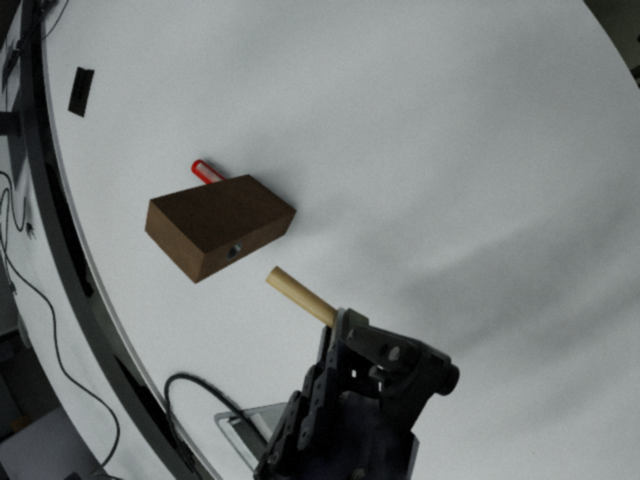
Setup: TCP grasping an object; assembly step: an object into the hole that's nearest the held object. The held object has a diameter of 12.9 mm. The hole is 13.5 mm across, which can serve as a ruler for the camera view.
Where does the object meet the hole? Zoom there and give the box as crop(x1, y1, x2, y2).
crop(180, 190, 330, 340)
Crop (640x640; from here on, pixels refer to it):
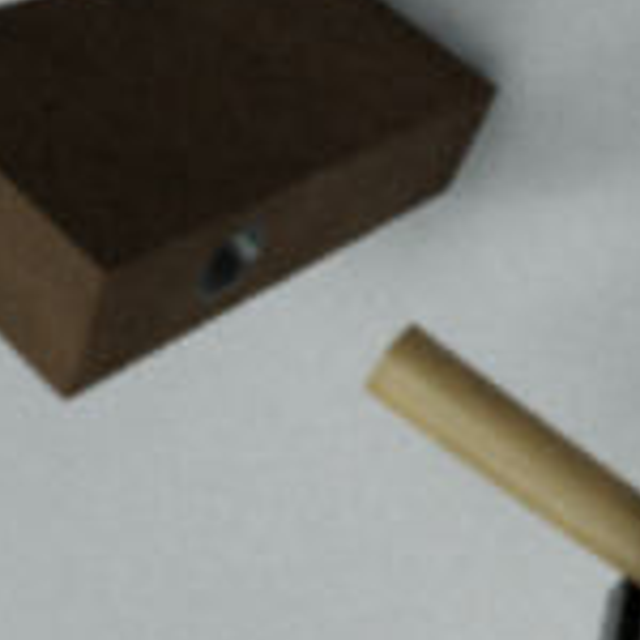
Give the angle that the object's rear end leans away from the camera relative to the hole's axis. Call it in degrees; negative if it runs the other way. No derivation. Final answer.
6
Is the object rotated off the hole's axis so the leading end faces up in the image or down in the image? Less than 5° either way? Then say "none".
none
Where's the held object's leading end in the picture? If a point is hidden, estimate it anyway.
(389, 356)
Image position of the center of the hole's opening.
(231, 262)
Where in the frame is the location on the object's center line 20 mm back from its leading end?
(495, 435)
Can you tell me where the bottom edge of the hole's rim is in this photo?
(203, 294)
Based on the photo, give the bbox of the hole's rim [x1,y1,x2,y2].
[200, 228, 261, 295]
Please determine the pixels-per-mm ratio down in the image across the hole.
6.3
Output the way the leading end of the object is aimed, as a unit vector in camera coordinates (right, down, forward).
[-0.81, -0.58, 0.08]
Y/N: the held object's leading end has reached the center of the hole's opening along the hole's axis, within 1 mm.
No
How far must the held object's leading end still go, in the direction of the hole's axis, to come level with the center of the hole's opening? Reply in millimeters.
29.9 mm
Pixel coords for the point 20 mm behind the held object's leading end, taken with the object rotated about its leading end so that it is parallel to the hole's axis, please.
(489, 440)
